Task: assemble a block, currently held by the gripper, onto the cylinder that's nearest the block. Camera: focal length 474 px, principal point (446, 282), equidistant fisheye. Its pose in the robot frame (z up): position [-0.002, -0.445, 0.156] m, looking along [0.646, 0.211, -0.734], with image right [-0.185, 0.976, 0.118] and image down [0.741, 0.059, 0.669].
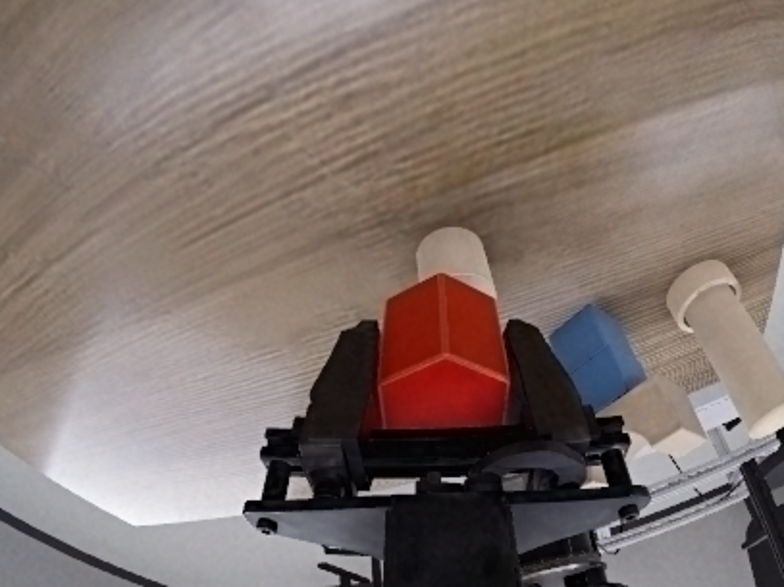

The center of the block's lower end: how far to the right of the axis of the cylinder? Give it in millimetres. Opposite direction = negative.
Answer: -8.2

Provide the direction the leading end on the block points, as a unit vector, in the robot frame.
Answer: [0.10, 0.10, -0.99]

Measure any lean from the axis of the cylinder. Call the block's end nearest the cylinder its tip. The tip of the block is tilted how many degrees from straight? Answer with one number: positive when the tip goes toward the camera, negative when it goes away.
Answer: -7°

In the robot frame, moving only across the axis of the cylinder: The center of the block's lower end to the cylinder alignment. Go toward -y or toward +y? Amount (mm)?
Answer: 8.5 mm +y

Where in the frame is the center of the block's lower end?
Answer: (440, 322)

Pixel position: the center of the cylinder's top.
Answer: (459, 302)

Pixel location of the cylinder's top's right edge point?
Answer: (497, 296)

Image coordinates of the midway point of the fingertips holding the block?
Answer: (441, 346)

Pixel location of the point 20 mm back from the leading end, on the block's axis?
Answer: (442, 361)

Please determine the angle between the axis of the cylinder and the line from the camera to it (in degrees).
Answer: 45

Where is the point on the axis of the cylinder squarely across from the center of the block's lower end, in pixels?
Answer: (463, 323)

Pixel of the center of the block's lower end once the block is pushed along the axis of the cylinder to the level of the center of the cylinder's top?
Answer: (437, 301)
